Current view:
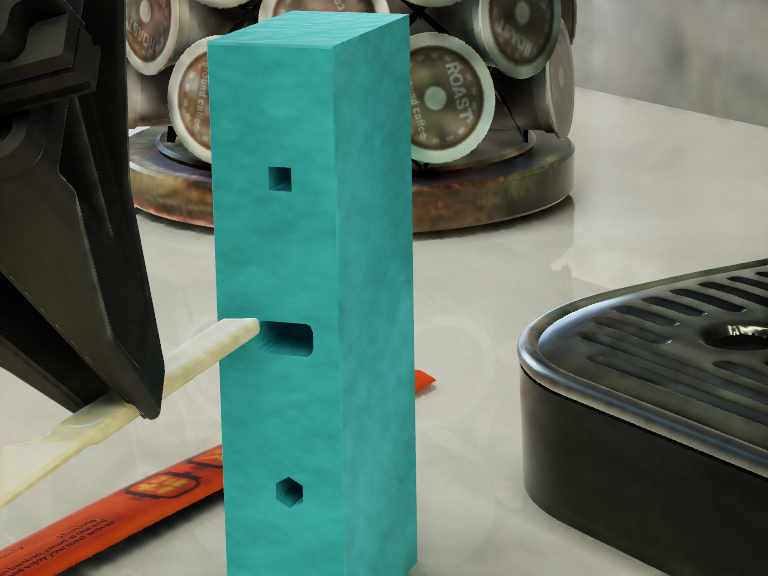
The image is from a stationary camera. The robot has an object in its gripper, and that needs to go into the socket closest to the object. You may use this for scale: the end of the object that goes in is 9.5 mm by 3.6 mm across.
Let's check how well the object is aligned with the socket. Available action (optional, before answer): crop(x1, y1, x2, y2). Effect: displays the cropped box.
crop(160, 220, 340, 400)
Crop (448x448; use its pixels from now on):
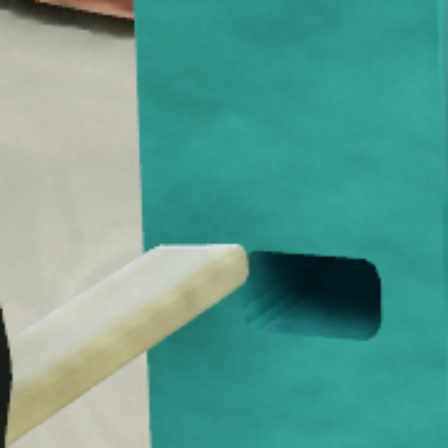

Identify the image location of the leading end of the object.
(206, 260)

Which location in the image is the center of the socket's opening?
(310, 295)

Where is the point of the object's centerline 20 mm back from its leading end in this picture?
(115, 321)

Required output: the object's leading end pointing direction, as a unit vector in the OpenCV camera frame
[0.33, -0.24, 0.91]

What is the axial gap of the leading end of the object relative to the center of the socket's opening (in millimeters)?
9.5 mm

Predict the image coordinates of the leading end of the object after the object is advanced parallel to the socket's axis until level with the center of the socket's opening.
(248, 232)

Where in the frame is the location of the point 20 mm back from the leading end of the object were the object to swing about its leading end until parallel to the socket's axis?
(114, 321)

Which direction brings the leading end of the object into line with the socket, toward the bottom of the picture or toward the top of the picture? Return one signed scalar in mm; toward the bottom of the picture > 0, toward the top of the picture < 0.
5.3

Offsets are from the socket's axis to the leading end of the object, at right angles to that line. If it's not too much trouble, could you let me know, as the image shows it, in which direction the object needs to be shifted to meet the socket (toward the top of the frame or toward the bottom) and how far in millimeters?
Toward the bottom of the frame, 5.3 mm

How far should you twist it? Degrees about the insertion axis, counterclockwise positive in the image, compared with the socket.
-5

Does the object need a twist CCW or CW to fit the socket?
It needs a 5° twist CW.

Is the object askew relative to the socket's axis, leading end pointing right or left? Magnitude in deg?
0 degrees

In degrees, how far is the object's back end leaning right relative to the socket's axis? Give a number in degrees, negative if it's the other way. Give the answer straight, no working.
0

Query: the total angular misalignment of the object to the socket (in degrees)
0 degrees
